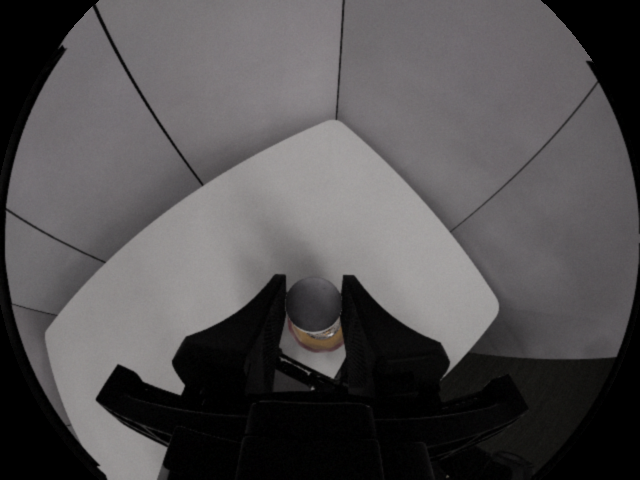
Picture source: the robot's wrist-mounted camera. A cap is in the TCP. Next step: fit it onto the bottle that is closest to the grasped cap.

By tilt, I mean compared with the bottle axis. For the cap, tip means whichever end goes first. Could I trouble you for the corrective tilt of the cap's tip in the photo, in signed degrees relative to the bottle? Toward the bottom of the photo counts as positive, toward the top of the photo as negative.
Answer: -8°

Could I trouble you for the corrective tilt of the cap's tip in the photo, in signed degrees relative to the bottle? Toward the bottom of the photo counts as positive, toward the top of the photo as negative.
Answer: -8°

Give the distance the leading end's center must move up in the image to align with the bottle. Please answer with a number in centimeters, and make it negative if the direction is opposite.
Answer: -0.59

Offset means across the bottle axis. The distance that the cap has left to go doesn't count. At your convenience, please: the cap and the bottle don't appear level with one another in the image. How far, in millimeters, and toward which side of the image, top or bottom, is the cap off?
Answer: Toward the top, 5.9 mm

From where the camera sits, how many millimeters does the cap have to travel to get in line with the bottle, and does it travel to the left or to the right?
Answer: 4.4 mm, to the right

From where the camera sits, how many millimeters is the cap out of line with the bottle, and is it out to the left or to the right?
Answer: 4.4 mm, to the left
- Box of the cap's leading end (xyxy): [287, 282, 340, 333]
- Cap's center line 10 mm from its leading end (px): (313, 304)
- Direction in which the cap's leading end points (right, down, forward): [0.00, 0.48, 0.88]
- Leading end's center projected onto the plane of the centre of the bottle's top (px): (315, 310)
